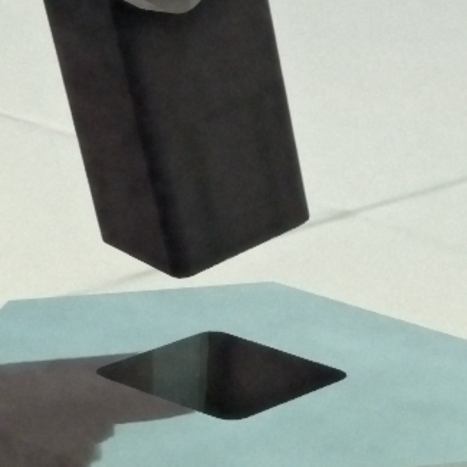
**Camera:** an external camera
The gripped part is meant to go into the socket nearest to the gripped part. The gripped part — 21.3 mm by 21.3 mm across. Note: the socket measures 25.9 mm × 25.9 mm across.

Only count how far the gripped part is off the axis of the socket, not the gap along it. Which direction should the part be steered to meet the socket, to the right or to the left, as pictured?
It should be steered to the right.
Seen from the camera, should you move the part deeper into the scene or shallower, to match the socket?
Deeper
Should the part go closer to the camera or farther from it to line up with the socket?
Farther
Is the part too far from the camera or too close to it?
Too close to the camera, by 4 mm.
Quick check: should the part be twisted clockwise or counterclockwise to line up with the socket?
counterclockwise
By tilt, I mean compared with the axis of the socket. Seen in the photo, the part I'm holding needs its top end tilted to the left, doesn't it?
No
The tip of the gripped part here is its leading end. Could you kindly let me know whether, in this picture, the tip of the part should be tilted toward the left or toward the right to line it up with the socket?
The tip should be tilted toward the left.
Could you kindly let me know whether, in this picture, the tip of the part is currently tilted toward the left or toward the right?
The tip is tilted toward the right.
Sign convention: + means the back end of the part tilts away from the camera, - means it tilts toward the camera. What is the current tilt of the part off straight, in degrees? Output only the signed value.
-8
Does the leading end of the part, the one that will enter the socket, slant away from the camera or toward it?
away
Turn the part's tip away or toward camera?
toward
